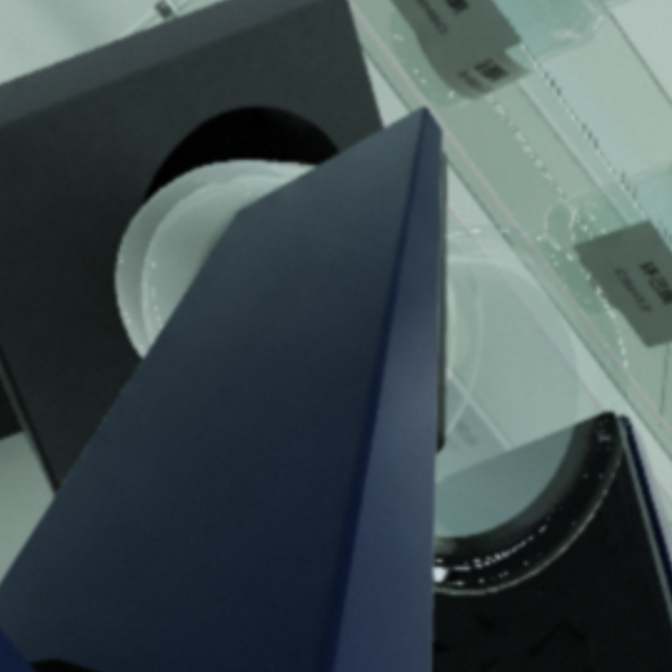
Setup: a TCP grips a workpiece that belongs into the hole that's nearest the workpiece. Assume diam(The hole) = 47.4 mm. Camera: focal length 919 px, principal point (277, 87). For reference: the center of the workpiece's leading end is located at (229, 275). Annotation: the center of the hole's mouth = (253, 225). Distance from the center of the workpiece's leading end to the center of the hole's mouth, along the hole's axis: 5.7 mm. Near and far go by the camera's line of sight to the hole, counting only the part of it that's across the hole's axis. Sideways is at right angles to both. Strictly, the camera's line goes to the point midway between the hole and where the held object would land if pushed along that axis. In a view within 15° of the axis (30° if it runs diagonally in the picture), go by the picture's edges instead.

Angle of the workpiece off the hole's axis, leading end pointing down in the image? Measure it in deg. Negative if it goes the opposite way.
3
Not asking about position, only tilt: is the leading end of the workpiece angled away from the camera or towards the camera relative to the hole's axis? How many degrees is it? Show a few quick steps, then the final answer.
Leading end at (229, 275)
50 mm back along its center line: (330, 329)
If it were straight, that would be at (373, 373)
The difference has a component of 54.6 px towards the camera
At about 5.77 px/mm, that's 54.6 / 5.77 = 9.5 mm
Its rear end leans asin(9.5 / 50) = 11° that way, so its leading end points away from the camera
Final answer: away, 11°
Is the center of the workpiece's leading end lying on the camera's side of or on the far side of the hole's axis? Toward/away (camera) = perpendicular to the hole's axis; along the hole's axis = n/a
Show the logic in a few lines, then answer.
Leading end at (229, 275), hole at (253, 225)
Gap along the axis ≈ 5.7 mm
Pushed straight in, it lands at (217, 267)
Its miss has a component of 9.3 px towards the camera
Scale that way ≈ 4.47 px/mm
Offset = 9.3 / 4.47 = 2.1 mm
Final answer: camera's side
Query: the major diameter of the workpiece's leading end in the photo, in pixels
233 px
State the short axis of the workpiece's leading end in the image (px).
216 px
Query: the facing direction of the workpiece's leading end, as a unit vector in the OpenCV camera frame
[-0.33, 0.05, 0.94]
